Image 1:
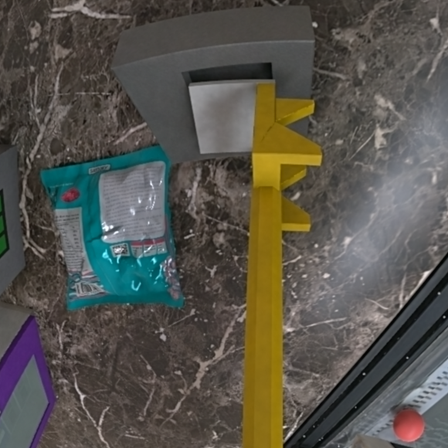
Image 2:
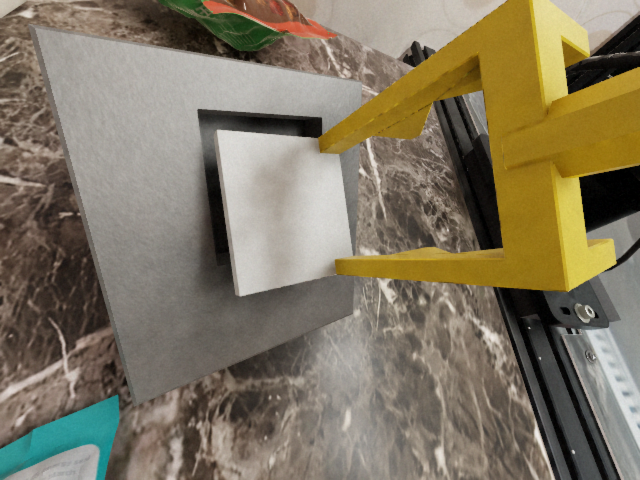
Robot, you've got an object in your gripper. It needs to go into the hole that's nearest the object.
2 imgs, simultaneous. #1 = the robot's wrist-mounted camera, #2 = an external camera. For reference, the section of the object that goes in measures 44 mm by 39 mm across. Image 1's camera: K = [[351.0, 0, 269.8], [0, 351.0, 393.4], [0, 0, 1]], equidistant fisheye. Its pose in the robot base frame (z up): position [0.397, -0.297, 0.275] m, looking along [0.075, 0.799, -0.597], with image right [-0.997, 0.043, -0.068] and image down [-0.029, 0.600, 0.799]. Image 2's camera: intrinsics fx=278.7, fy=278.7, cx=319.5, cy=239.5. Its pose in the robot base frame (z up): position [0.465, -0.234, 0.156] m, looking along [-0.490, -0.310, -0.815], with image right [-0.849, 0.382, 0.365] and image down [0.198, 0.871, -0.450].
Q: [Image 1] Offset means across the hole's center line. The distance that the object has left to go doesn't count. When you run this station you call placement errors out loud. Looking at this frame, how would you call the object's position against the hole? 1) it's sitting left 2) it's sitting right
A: 2
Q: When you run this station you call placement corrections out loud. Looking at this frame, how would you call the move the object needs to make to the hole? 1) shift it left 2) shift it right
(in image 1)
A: 1
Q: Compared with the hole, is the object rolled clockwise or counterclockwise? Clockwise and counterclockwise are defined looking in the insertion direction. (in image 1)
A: Clockwise
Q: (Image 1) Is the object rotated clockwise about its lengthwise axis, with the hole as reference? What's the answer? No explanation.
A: Yes
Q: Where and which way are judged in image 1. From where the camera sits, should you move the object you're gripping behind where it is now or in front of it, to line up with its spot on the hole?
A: In front
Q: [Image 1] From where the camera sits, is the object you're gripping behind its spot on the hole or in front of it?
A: Behind
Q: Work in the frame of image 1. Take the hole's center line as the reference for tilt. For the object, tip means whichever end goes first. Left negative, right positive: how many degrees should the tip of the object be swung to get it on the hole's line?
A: -3.7°
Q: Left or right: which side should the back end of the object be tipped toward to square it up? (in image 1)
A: Right
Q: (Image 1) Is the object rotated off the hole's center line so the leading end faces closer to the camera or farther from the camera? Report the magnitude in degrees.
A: Farther, 18.6°
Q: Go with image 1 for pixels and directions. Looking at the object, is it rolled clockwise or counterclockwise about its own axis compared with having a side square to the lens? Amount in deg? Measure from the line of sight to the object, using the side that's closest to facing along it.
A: Counterclockwise, 9.9°
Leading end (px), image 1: (234, 116)
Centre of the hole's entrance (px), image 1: (232, 95)
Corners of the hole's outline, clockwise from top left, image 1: (180, 72), (271, 62), (275, 118), (201, 124)
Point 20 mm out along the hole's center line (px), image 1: (231, 123)
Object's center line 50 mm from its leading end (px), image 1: (226, 177)
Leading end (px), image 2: (288, 210)
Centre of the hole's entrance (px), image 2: (271, 188)
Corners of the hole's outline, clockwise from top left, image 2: (196, 108), (322, 117), (322, 242), (217, 266)
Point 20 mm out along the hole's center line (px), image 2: (303, 197)
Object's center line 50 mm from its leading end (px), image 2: (425, 161)
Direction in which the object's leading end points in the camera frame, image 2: [-0.52, 0.06, 0.85]
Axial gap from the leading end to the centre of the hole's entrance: 10.2 mm
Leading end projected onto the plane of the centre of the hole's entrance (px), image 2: (274, 205)
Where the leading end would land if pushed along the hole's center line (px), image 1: (234, 102)
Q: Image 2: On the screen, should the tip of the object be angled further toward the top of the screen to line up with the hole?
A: Yes
